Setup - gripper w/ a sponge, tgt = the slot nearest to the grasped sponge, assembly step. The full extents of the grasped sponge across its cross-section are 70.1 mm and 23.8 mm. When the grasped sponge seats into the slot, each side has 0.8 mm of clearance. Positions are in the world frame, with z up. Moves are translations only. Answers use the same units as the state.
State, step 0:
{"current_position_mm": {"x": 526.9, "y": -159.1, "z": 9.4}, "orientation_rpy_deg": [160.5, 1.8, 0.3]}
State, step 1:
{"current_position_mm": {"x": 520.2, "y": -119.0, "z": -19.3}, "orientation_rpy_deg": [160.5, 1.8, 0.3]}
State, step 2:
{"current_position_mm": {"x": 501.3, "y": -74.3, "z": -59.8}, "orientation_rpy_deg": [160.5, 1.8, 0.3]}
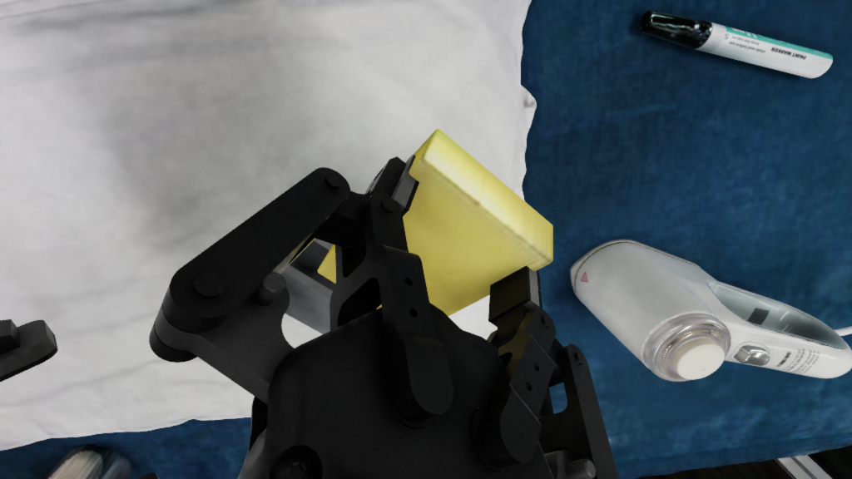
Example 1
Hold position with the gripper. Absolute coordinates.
{"x": 501.3, "y": -74.3, "z": -59.8}
